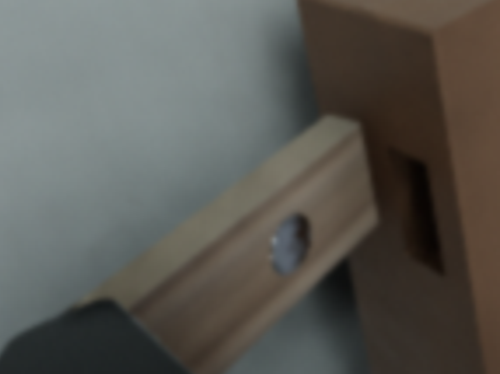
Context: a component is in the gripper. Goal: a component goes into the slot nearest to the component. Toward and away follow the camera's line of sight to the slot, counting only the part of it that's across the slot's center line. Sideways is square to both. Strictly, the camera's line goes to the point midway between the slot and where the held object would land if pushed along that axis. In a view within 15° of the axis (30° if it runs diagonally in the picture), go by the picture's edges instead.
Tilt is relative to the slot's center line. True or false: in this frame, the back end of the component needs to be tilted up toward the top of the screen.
True

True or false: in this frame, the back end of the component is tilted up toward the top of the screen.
False

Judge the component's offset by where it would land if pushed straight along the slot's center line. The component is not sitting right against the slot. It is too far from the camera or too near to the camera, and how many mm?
Too far from the camera, by 6.7 mm.

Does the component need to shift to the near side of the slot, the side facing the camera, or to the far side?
near

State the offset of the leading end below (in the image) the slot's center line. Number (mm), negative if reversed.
-10.3

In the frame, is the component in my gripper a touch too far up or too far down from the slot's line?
up

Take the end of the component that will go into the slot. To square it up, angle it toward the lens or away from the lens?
Toward the lens
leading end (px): [353, 168]
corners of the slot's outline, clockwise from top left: [387, 145], [426, 164], [445, 278], [406, 254]
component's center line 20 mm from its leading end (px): [264, 245]
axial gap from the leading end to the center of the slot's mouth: 1.5 mm
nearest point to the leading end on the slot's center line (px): [409, 216]
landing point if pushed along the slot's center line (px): [360, 163]
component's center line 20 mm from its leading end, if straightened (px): [247, 236]
